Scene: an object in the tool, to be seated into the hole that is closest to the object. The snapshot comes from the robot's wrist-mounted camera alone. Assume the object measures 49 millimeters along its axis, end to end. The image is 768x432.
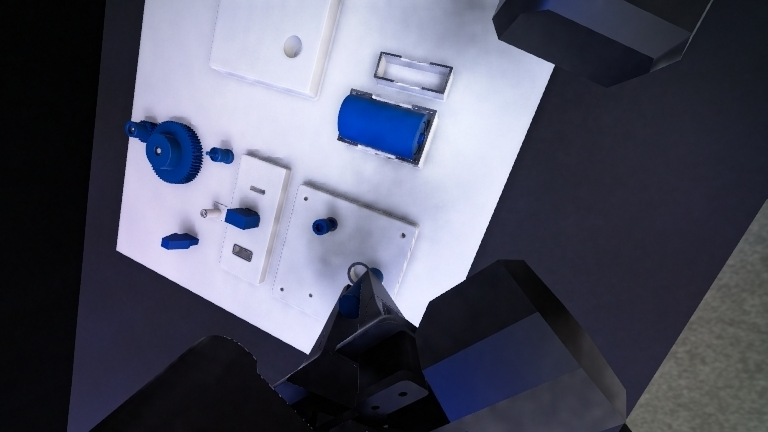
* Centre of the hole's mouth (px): (359, 274)
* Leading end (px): (374, 276)
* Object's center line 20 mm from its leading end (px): (365, 287)
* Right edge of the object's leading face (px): (383, 277)
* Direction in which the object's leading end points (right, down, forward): [0.25, -0.12, 0.96]
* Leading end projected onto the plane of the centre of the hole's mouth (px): (376, 274)
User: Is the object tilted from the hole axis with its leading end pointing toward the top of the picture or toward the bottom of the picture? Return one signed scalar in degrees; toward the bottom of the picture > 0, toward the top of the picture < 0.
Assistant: -1
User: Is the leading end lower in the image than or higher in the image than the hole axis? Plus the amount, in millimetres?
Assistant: Higher, 1.6 mm
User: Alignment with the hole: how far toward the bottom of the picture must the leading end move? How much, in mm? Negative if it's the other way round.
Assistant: 1.6
